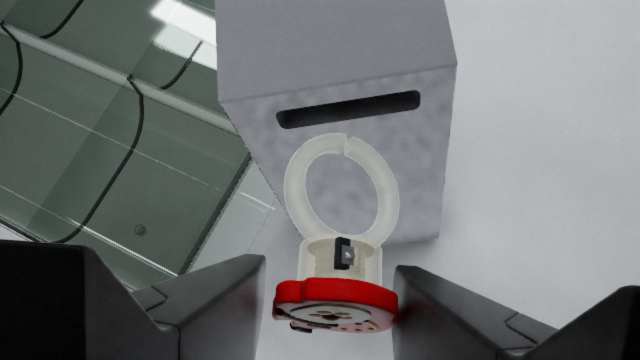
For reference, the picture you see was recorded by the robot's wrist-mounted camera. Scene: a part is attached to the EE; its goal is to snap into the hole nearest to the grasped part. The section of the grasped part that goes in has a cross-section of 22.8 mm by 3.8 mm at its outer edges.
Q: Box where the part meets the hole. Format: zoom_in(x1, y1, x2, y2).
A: zoom_in(190, 30, 510, 350)
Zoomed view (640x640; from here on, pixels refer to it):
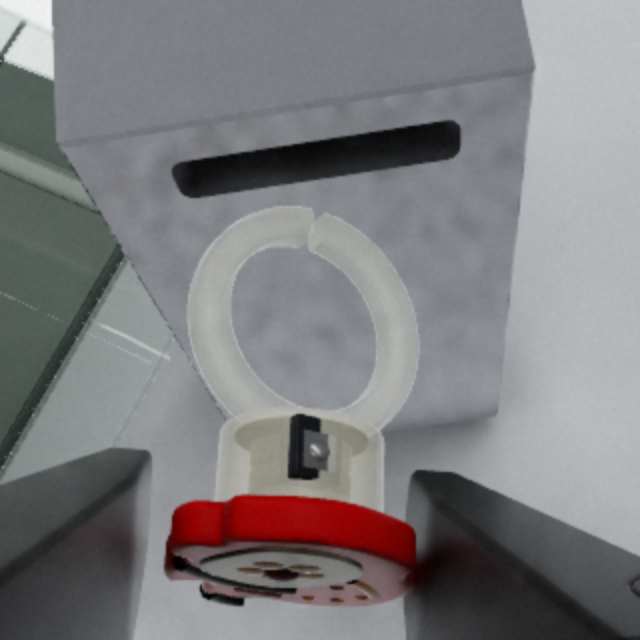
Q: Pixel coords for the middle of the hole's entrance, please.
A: (316, 160)
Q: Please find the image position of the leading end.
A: (311, 215)
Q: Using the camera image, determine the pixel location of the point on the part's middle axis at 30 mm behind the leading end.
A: (297, 528)
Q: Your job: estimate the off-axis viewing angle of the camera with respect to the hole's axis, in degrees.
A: 61°
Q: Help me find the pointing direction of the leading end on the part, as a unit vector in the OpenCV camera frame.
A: [0.06, -0.91, 0.40]
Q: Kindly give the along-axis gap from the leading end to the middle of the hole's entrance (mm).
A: 3 mm
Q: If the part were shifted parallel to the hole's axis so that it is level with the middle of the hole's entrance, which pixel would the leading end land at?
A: (308, 191)
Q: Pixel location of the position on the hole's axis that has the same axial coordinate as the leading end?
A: (319, 185)
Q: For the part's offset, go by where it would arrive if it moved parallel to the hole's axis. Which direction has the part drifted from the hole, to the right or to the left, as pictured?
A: It has drifted to the left.
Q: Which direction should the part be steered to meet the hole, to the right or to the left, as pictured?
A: It should be steered to the right.
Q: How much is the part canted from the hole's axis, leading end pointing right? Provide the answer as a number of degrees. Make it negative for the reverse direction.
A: 9
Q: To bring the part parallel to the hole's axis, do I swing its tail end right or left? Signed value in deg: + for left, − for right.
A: -9
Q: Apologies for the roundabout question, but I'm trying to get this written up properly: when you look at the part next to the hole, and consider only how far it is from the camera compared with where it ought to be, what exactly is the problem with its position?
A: It's too far from the camera
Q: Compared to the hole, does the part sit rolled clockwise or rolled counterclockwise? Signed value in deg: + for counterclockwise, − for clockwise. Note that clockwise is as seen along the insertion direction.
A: -35
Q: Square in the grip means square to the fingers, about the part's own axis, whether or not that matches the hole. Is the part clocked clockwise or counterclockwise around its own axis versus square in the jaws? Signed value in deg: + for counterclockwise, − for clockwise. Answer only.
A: -25
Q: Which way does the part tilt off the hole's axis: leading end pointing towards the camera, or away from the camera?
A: Away
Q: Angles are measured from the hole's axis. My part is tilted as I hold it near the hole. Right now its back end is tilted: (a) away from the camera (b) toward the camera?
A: b
